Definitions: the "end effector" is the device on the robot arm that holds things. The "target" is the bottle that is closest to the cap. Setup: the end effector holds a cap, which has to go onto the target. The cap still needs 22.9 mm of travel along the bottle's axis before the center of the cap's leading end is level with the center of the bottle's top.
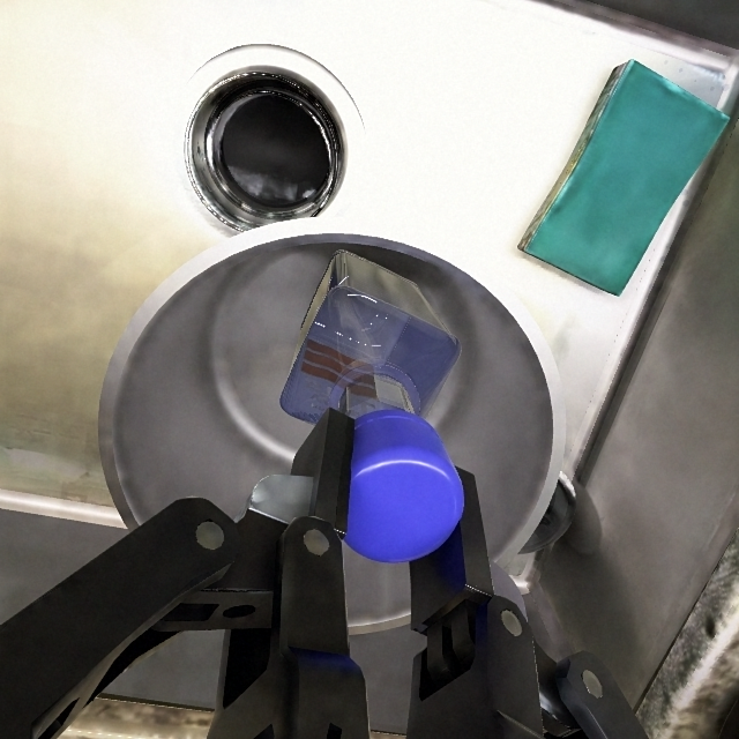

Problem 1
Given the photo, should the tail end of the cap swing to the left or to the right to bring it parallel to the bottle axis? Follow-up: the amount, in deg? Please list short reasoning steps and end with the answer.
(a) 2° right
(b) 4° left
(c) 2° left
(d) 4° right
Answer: Leading end at (386, 463)
20 mm back along its center line: (399, 506)
If it were straight, that would be at (393, 507)
The difference has a component of 5.7 px to the right
At about 4.34 px/mm, that's 5.7 / 4.34 = 1.3 mm
Its tail end leans asin(1.3 / 20) = 4° that way, so its leading end points to the left
Answer: b

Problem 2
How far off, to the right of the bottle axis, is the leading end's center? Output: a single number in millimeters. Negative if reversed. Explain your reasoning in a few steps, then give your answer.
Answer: Leading end at (386, 463), bottle at (378, 435)
Gap along the axis ≈ 22.9 mm
Pushed straight on, it lands at (380, 426)
Its miss has a component of 3.4 px to the right
Scale that way ≈ 3.24 px/mm
Offset = 3.4 / 3.24 = 1.0 mm
Answer: 1.0

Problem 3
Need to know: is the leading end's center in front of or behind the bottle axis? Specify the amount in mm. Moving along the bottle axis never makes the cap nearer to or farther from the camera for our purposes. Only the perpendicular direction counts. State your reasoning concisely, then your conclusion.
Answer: Leading end at (386, 463), bottle at (378, 435)
Gap along the axis ≈ 22.9 mm
Pushed straight on, it lands at (380, 426)
Its miss has a component of 8.6 px toward the viewer
Scale that way ≈ 2.92 px/mm
Offset = 8.6 / 2.92 = 2.9 mm
Answer: 2.9 mm in front
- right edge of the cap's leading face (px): (444, 452)
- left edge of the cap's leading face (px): (328, 474)
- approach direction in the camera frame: [-0.05, -0.33, 0.94]
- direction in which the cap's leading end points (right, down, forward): [-0.11, -0.32, 0.94]
